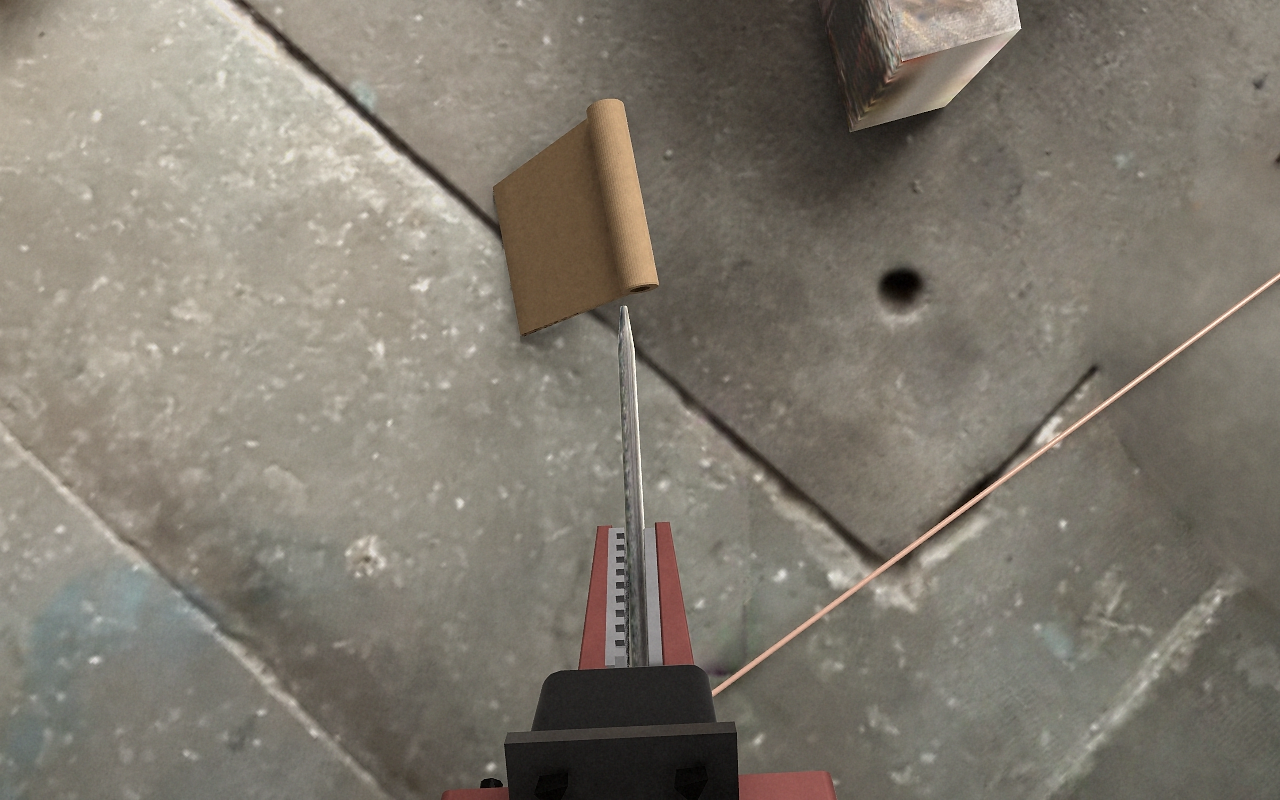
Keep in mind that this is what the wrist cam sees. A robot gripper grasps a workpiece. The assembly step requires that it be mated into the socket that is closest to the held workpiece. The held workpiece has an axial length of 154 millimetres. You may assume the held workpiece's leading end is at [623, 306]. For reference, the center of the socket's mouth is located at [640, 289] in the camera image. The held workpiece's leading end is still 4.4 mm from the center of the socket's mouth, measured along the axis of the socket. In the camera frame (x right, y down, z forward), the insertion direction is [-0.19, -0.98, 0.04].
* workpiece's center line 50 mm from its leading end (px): [632, 466]
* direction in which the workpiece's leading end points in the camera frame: [-0.05, -0.96, 0.28]
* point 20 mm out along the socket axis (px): [652, 352]
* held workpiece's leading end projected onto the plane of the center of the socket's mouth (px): [621, 293]
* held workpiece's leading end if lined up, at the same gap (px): [642, 303]

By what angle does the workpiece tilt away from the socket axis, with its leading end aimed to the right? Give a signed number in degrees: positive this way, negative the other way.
+7

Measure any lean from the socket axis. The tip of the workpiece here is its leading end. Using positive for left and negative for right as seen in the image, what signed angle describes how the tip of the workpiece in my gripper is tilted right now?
-7°

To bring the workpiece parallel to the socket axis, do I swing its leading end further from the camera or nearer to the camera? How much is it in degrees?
nearer, 14°

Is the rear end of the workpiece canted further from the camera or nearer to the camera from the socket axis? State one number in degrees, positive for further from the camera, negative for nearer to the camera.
-14

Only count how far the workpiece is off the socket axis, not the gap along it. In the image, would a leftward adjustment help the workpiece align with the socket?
No

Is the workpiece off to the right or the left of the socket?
It's off to the left.

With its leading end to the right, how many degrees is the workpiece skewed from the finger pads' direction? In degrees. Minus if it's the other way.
0
